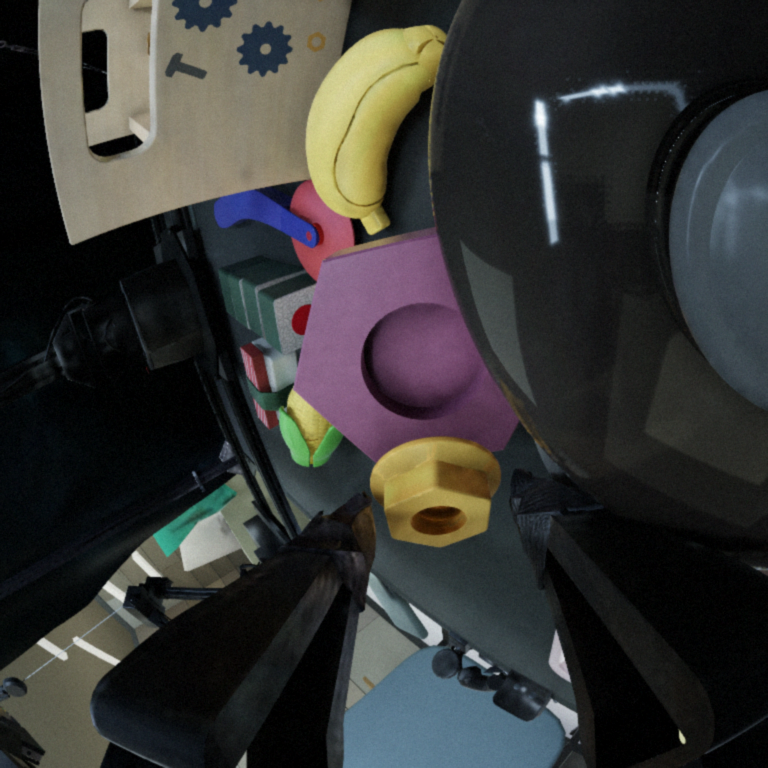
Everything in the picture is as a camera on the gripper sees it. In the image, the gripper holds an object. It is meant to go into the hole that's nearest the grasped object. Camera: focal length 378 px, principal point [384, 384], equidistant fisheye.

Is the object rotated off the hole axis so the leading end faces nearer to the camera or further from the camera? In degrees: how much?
Nearer, 11°
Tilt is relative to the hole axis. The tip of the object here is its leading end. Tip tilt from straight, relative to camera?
11° toward the camera.
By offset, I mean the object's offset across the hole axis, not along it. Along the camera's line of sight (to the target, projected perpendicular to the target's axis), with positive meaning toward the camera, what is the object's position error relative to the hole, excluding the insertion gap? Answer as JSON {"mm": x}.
{"mm": -23.3}
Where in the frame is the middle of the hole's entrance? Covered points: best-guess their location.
[424, 365]
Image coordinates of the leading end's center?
[435, 480]
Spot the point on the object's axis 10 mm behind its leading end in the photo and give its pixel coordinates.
[438, 511]
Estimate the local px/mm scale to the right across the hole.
3.5
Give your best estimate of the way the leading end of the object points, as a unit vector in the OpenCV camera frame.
[0.03, -0.61, 0.79]
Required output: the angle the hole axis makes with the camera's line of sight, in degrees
24°
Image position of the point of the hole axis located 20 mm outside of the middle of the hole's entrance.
[427, 398]
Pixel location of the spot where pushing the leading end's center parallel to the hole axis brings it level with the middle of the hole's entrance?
[432, 433]
